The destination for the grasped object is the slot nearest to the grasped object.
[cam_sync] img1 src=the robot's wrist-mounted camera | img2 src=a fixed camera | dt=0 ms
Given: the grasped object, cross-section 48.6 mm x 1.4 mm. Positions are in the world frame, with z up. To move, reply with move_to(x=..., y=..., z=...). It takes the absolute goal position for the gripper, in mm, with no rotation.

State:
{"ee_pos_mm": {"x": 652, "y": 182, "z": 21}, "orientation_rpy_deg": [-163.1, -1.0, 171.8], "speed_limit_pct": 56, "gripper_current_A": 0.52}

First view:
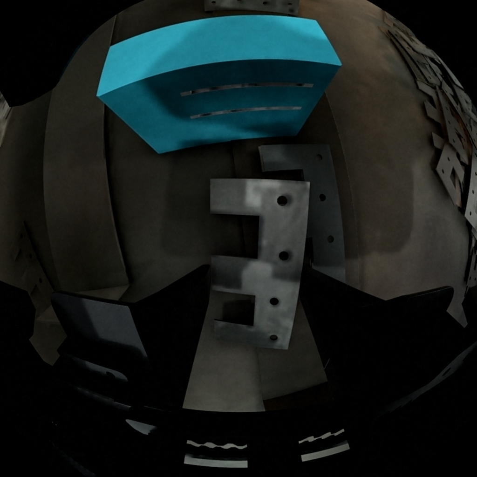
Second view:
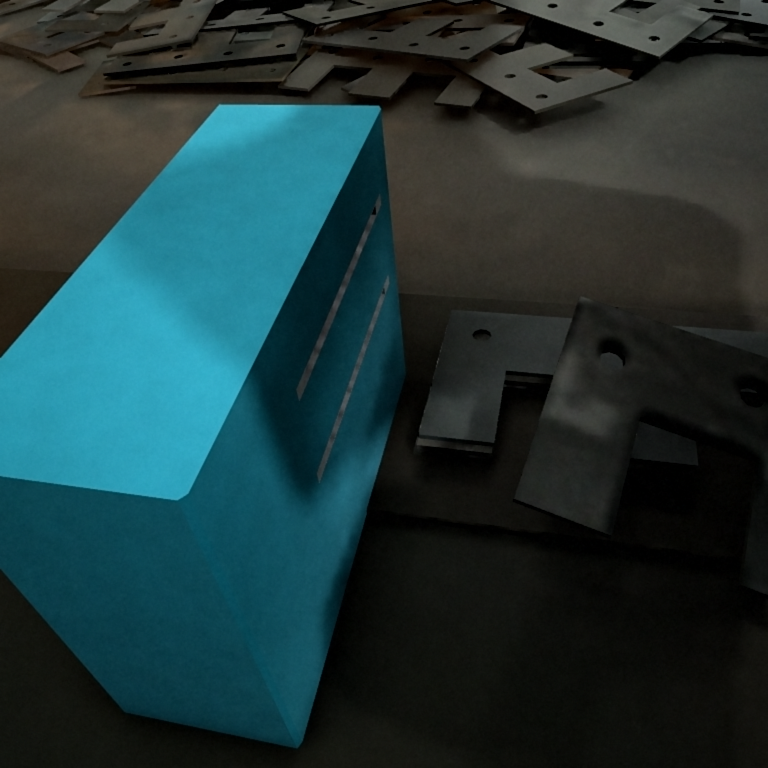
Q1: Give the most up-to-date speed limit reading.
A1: 56%
